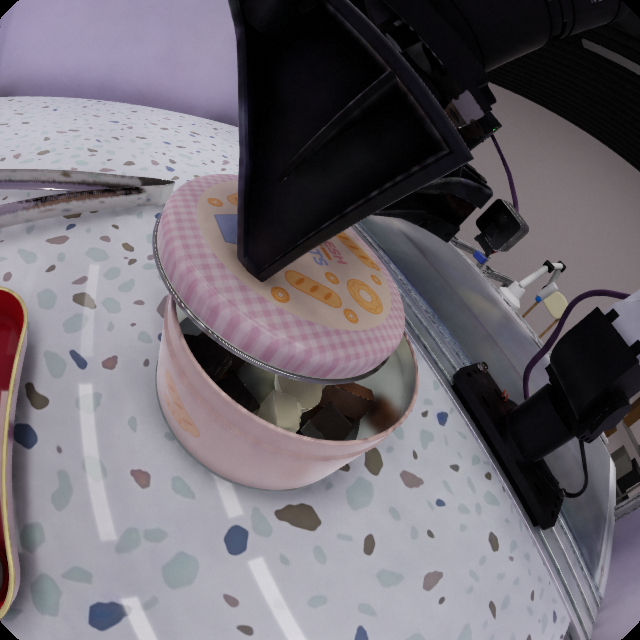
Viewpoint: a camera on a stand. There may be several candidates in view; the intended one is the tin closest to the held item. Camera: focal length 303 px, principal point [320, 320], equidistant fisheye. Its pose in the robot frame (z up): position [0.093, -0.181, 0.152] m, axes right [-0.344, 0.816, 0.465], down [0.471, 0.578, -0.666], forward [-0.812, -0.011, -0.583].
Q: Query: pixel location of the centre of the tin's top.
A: [311, 314]

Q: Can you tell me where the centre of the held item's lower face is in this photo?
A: [288, 264]

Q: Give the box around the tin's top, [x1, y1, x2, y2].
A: [172, 233, 419, 445]

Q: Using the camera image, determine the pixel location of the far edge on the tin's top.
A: [336, 260]

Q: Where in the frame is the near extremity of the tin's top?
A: [262, 424]

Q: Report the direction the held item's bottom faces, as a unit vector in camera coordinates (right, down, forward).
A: [-0.53, 0.62, 0.58]

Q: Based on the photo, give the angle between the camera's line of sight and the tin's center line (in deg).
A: 54.4°

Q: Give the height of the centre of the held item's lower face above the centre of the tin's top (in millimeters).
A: 7.7 mm

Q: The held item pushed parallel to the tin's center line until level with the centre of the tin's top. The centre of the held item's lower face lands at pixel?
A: [282, 275]

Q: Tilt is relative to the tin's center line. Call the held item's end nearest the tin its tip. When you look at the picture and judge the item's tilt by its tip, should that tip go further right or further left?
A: The tip should go further right.

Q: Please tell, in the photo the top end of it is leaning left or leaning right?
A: right

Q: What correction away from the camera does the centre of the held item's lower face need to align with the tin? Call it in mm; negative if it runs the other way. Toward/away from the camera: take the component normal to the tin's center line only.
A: -16.4

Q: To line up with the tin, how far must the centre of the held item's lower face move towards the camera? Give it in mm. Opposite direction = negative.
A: 16.4

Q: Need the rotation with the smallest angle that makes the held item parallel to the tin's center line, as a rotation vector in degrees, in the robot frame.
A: [4, 0, 0]

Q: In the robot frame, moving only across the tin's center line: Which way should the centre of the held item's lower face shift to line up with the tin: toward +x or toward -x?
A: +x

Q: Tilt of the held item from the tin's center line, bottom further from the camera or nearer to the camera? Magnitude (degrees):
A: further, 0.6°

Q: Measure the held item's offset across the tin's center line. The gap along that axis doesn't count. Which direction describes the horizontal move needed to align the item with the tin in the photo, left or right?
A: Right

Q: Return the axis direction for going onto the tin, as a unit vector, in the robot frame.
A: [0.00, 0.00, -1.00]

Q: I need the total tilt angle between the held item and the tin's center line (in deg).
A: 4.5°
